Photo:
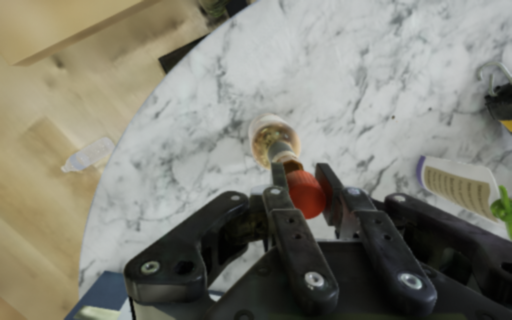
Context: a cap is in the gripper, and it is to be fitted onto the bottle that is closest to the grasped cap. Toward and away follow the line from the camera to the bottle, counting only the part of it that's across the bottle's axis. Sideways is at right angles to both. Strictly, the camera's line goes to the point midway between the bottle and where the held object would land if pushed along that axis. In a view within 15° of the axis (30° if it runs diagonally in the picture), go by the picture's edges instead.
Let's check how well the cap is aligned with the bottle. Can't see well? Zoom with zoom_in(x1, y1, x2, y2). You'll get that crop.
zoom_in(250, 120, 350, 220)
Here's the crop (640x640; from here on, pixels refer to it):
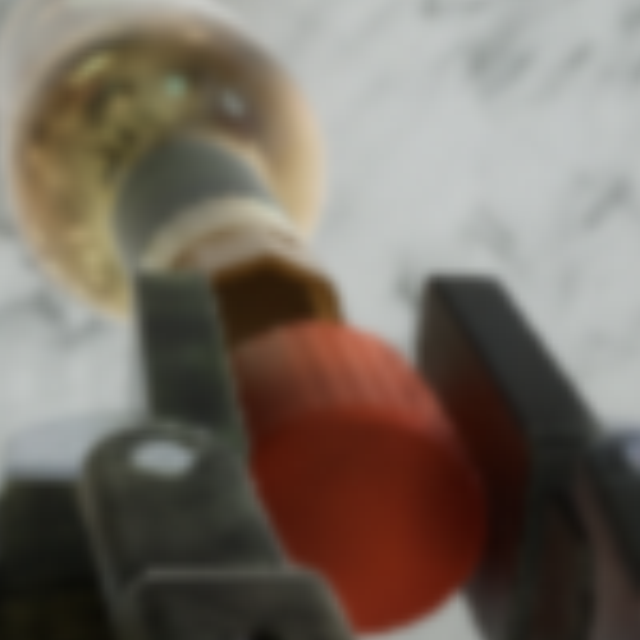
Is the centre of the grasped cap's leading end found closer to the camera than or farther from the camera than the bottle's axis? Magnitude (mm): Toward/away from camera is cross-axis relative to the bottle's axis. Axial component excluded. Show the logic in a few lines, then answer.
Leading end at (312, 429), bottle at (261, 338)
Gap along the axis ≈ 19.2 mm
Pushed straight on, it lands at (276, 366)
Its miss has a component of 31.8 px farther from the camera
Scale that way ≈ 8.98 px/mm
Offset = 31.8 / 8.98 = 3.5 mm
Answer: farther, 3.5 mm
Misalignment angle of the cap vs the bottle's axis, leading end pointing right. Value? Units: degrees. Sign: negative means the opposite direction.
+4
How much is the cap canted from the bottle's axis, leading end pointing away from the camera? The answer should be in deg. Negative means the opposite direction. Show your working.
Leading end at (312, 429)
20 mm back along its center line: (354, 541)
If it were straight, that would be at (359, 512)
The difference has a component of 23.5 px farther from the camera
At about 10.93 px/mm, that's 23.5 / 10.93 = 2.2 mm
Its back end leans asin(2.2 / 20) = 6° that way, so its leading end points closer to the camera
Answer: -6
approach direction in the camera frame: [-0.04, -0.25, 0.97]
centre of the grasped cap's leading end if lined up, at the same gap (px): (295, 399)
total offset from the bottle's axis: 3.5 mm
